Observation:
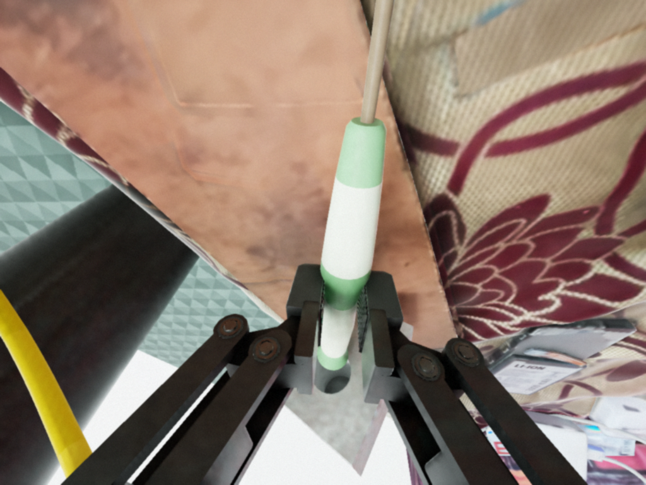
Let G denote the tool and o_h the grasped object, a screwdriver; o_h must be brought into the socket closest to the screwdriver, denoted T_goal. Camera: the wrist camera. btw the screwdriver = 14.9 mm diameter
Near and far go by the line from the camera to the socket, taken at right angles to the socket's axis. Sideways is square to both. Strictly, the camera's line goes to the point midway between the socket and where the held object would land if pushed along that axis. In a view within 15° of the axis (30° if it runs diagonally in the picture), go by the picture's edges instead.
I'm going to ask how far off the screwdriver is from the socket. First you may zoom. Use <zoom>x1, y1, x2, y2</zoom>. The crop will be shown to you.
<zoom>260, 260, 400, 400</zoom>
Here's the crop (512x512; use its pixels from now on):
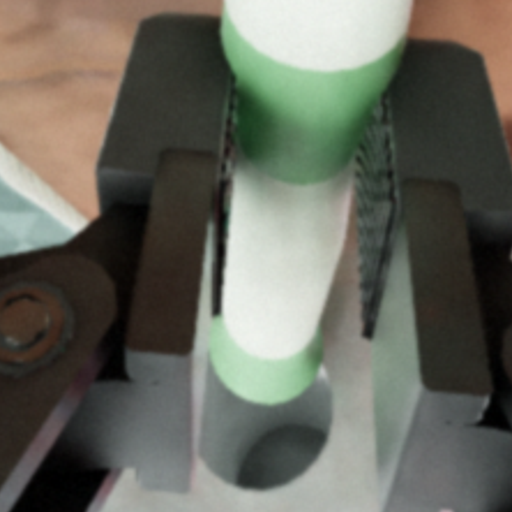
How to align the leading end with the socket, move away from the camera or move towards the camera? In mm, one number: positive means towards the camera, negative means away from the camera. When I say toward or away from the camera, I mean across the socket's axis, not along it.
+5.1
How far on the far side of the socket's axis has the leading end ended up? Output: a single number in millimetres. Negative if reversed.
+5.1
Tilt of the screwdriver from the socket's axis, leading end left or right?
Left
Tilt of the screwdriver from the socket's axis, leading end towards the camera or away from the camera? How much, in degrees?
Away, 7°
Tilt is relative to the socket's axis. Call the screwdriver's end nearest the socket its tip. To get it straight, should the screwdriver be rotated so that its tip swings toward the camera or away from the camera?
Toward the camera
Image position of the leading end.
(265, 347)
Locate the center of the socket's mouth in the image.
(259, 405)
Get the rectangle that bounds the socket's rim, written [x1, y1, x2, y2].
[187, 331, 333, 490]
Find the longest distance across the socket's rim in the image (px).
161 px
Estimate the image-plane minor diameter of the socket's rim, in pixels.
145 px
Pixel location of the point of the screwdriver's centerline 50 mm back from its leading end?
(297, 130)
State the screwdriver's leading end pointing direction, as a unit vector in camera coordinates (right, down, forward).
[-0.03, 0.73, 0.69]
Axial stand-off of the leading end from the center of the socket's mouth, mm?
2.9 mm
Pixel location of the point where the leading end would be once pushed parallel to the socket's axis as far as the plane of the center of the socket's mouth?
(268, 356)
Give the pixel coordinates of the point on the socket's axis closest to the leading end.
(256, 396)
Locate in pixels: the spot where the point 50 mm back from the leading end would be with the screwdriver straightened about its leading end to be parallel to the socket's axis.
(179, 115)
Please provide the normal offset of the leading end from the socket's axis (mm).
6.1 mm
